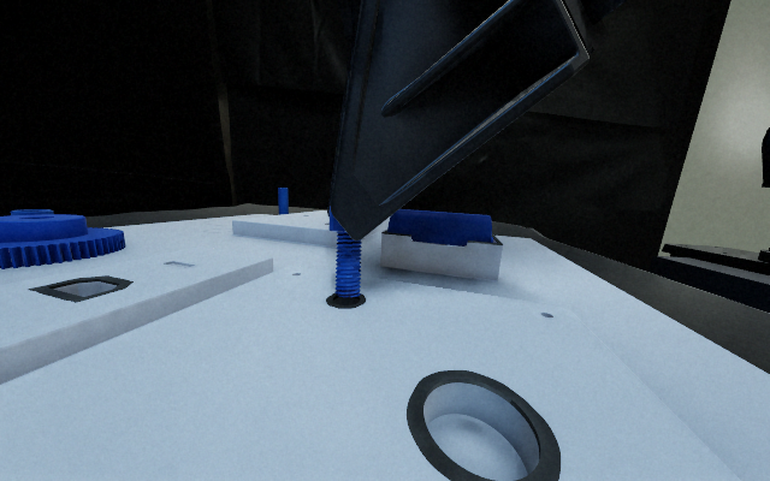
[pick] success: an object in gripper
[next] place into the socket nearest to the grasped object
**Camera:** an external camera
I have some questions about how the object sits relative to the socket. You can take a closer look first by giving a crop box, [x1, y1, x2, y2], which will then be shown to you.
[270, 190, 400, 320]
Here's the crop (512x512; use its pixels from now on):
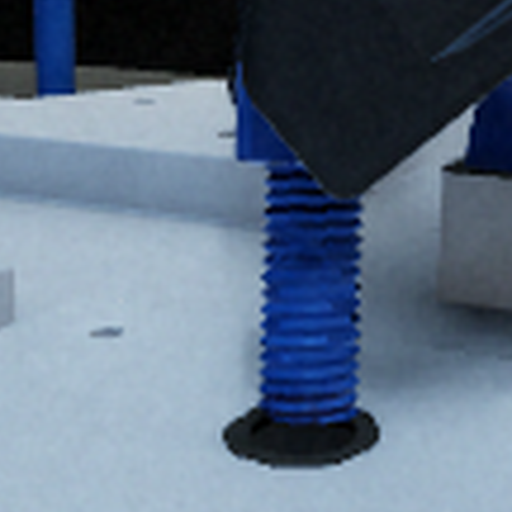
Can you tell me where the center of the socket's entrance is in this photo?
[303, 431]
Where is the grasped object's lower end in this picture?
[307, 411]
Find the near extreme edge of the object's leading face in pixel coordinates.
[307, 424]
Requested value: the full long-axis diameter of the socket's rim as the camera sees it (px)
109
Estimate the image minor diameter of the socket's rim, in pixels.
47
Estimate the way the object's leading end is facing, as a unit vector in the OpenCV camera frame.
[-0.03, 1.00, 0.01]
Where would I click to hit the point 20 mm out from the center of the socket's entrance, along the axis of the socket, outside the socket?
[309, 192]
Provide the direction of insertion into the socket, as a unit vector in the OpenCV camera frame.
[-0.05, 0.98, 0.19]
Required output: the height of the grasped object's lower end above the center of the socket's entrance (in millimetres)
1.7
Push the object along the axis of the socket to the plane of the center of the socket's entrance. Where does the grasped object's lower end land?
[307, 430]
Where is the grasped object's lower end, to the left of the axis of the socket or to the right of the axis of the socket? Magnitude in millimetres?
0.3 mm right
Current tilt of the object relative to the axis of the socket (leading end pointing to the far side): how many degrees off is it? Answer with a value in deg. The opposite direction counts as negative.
-11
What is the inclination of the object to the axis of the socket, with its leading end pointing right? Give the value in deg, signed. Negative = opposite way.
0
